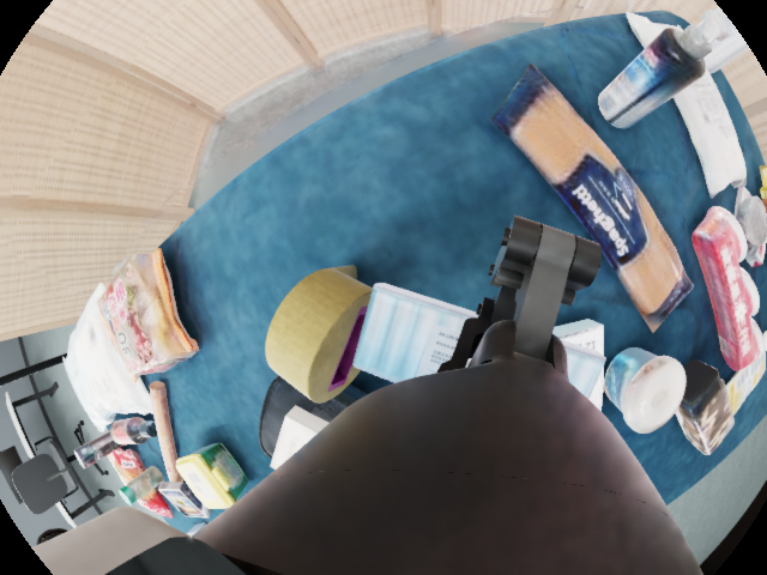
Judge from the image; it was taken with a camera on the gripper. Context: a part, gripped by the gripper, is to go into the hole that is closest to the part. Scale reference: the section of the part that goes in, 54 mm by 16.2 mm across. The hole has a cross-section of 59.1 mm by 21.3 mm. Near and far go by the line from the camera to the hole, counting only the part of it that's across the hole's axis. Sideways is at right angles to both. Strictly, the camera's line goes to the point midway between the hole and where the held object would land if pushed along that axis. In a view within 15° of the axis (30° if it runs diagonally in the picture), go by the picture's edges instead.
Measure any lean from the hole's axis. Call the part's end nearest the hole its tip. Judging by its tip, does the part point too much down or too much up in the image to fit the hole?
down

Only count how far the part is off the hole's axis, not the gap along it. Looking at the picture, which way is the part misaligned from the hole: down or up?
Up

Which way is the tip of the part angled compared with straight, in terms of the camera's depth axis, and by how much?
Toward the camera, 3°

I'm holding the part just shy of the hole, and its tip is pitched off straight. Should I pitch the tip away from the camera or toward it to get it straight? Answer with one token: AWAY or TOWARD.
AWAY

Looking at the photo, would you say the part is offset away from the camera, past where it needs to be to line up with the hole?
No

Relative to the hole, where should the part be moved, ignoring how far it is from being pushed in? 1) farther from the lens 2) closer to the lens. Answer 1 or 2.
1
